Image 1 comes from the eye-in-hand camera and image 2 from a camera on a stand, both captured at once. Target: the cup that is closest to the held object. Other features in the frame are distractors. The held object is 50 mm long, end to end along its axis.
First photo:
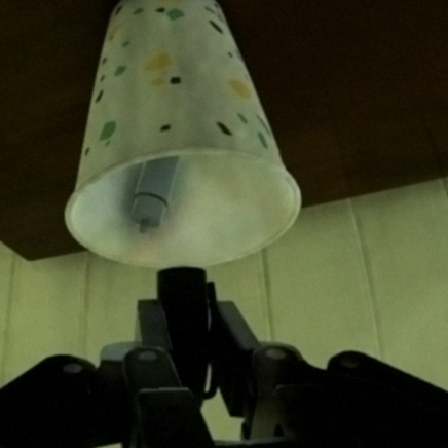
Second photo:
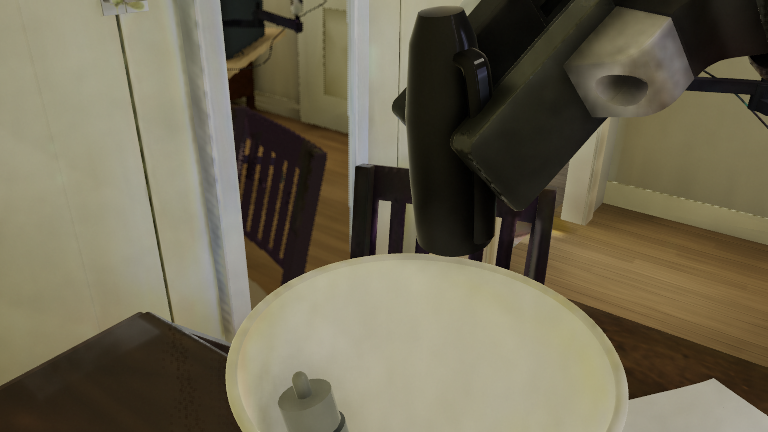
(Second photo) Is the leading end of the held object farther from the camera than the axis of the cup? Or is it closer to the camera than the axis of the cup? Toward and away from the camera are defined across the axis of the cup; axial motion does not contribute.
Farther

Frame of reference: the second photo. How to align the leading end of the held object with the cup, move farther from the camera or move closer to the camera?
Closer

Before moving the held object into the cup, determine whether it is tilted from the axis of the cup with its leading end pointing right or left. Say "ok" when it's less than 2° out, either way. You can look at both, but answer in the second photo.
Right

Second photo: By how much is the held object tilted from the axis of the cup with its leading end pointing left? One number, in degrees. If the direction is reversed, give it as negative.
-6

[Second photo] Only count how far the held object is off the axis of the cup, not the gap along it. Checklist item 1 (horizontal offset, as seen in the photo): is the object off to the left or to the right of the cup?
Right

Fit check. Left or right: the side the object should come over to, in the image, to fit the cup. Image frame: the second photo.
Left

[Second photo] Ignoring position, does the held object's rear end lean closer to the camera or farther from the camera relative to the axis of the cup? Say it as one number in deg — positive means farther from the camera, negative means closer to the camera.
-6

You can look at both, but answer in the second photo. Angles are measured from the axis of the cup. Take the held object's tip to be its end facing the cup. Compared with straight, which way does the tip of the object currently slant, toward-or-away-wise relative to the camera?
Away from the camera
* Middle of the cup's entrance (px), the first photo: (182,220)
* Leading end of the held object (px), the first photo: (181,273)
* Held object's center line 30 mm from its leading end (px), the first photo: (183,361)
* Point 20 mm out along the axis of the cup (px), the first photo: (185,268)
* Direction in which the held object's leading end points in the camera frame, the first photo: [0.02, -0.93, 0.37]
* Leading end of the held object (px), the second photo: (454,235)
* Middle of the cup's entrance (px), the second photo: (422,346)
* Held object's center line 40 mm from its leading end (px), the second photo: (443,59)
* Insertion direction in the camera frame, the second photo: [0.00, 0.90, 0.44]
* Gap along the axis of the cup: 25.9 mm
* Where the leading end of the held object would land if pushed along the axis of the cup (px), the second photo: (448,329)
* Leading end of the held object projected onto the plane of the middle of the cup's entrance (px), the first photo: (178,207)
